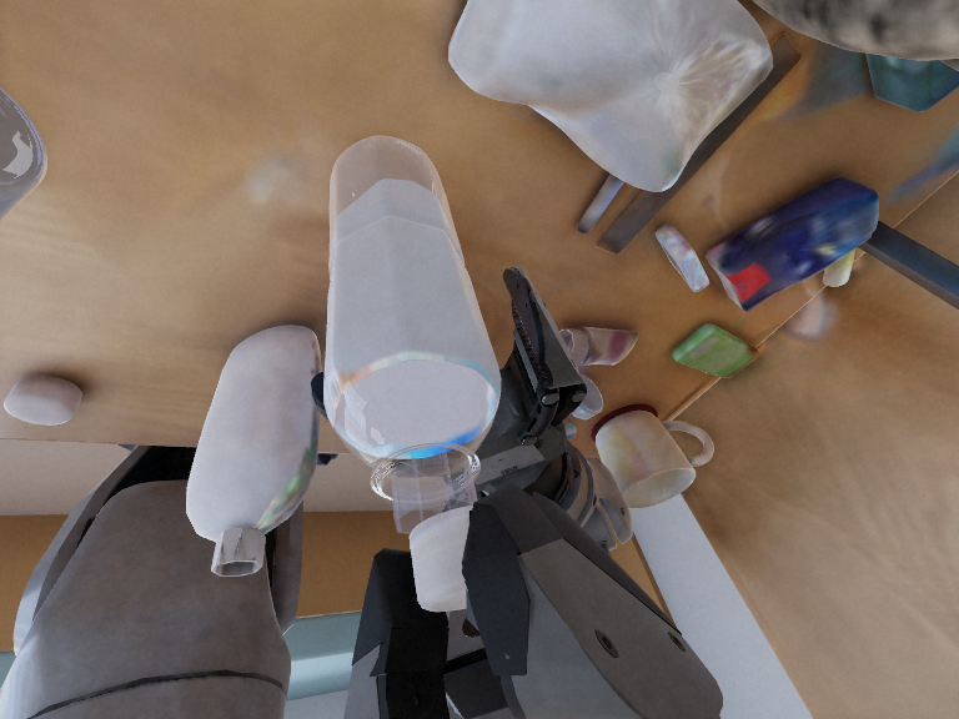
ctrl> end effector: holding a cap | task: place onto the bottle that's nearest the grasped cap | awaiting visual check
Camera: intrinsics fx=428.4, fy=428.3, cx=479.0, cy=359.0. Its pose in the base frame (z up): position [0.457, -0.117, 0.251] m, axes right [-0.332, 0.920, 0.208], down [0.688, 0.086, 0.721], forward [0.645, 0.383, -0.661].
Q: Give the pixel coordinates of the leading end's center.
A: x=464, y=526

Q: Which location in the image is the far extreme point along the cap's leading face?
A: x=465, y=542

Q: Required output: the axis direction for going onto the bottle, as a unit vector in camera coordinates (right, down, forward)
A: [-0.21, -0.72, 0.66]

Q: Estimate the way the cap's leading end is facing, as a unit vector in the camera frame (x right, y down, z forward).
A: [-0.21, -0.76, 0.61]

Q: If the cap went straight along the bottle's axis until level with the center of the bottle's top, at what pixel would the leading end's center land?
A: x=461, y=512

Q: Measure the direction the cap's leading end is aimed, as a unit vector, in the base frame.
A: [-0.06, -0.02, -1.00]

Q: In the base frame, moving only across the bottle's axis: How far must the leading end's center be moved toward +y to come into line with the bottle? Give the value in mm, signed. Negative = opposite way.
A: -6.4

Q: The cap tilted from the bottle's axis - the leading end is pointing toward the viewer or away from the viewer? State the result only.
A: Toward

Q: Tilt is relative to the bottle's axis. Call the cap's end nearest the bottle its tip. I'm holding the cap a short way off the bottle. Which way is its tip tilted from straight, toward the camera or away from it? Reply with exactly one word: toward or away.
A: toward

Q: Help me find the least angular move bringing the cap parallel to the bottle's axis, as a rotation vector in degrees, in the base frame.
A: [1, -4, 0]

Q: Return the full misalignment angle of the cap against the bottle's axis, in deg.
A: 4°
